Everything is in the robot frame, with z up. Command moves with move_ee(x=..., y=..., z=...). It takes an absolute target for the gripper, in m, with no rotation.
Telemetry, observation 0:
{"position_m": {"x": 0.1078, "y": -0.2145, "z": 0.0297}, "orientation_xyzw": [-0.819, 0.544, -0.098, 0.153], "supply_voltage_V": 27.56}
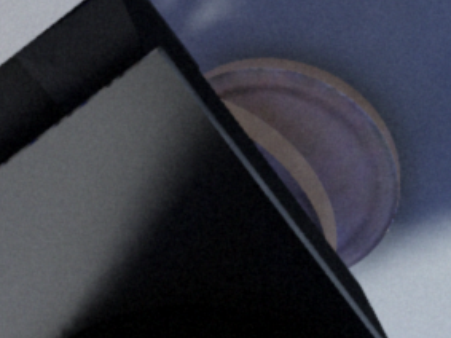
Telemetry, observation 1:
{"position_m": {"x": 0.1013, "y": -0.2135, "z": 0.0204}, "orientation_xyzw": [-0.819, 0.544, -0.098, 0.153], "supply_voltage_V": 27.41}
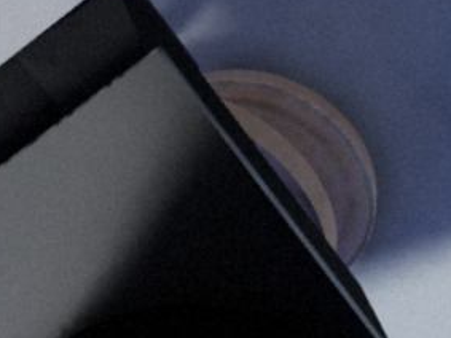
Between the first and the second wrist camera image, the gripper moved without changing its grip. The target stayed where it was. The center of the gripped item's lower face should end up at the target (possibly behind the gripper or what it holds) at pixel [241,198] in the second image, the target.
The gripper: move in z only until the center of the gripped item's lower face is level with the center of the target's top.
move_ee(x=0.1013, y=-0.2135, z=0.0105)

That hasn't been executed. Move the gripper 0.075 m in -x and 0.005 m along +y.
move_ee(x=0.0263, y=-0.2085, z=0.0204)

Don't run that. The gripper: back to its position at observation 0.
move_ee(x=0.1078, y=-0.2145, z=0.0297)
